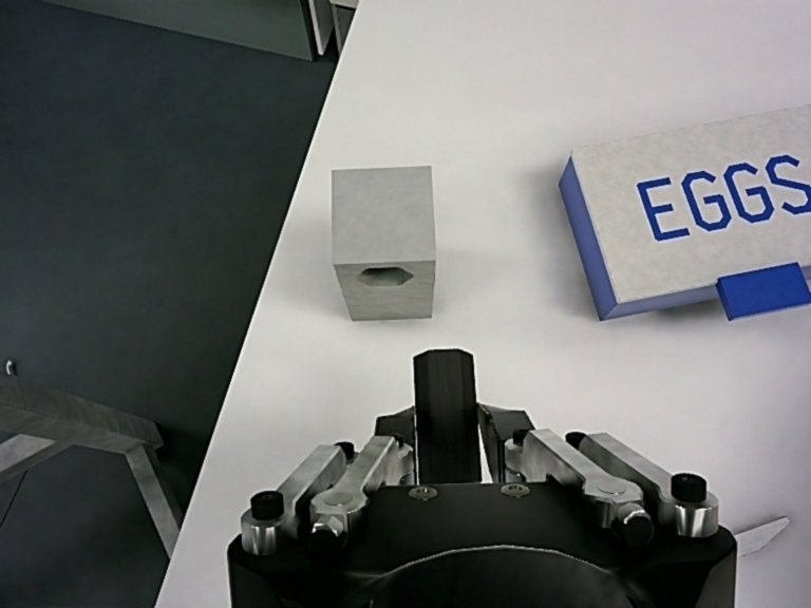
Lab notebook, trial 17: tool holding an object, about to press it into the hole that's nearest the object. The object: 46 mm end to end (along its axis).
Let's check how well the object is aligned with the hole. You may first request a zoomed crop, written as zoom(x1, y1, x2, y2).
zoom(270, 200, 590, 520)
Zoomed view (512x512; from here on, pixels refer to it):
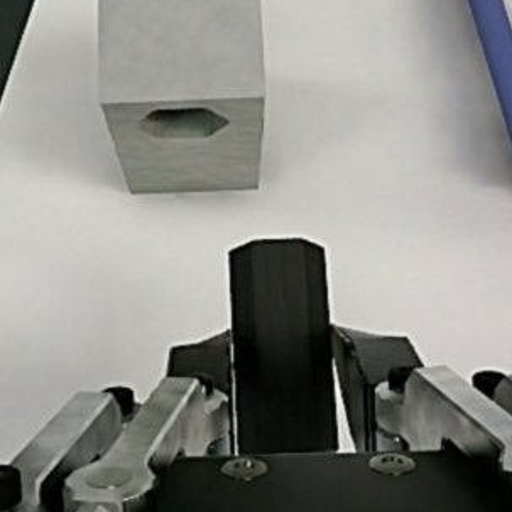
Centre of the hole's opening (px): (182, 124)
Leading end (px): (276, 247)
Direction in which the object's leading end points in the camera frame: [-0.04, -0.96, 0.29]
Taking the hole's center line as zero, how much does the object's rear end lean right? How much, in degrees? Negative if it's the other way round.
0
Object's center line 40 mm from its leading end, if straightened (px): (286, 426)
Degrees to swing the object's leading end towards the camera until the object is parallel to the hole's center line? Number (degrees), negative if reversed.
-1
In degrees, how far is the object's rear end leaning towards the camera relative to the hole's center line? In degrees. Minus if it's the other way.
-1
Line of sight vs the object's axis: 78°
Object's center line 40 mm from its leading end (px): (286, 426)
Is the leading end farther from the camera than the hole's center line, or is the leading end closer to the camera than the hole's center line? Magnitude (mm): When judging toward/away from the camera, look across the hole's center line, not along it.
Closer, 10.0 mm
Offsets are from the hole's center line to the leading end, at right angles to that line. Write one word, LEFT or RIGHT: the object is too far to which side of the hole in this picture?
RIGHT
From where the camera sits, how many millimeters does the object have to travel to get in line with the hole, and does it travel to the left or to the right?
21.2 mm, to the left
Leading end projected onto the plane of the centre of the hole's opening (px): (268, 105)
